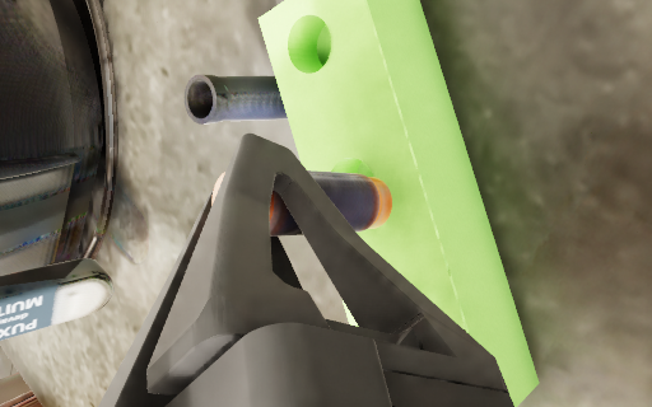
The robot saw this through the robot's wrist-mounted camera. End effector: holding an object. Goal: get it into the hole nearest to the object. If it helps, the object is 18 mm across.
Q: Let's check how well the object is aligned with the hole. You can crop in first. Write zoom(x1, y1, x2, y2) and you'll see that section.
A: zoom(240, 70, 490, 320)
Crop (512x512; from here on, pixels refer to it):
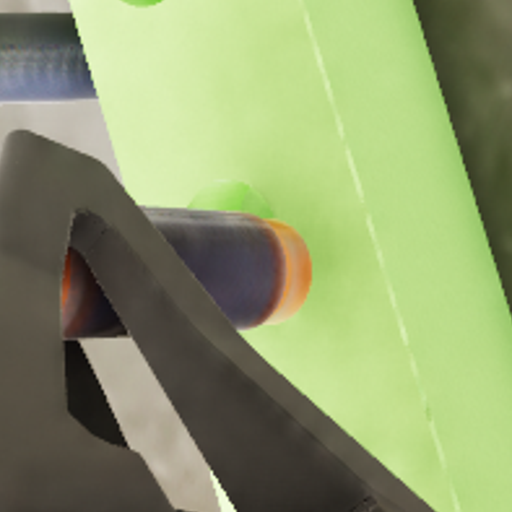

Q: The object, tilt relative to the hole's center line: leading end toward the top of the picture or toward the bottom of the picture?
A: Down

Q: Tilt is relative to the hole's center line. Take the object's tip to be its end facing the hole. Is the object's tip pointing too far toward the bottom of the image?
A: Yes

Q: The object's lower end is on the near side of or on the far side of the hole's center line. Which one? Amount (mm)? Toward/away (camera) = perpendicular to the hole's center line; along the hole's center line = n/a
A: Near side, 12.5 mm

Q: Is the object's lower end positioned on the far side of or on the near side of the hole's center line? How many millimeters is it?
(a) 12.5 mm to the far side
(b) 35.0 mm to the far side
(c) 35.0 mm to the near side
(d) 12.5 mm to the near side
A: d

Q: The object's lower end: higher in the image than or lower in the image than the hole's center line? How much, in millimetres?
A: Lower, 6.8 mm

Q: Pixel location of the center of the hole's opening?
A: (229, 238)

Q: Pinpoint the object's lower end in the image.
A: (270, 271)

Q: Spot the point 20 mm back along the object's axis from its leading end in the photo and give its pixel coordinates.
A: (186, 271)

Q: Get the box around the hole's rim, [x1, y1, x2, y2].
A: [183, 179, 278, 295]

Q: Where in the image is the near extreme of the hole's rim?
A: (276, 226)

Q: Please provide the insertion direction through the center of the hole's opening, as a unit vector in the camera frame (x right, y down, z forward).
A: [0.62, -0.15, 0.77]

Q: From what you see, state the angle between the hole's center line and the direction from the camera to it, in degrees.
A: 37°

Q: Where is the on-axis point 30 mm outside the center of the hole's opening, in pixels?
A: (110, 263)

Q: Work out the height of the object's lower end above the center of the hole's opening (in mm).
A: 8.3 mm

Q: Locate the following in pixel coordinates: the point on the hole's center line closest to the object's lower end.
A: (199, 244)

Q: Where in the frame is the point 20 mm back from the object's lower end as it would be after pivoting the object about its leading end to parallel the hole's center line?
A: (192, 292)

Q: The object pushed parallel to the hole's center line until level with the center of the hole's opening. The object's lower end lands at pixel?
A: (299, 264)
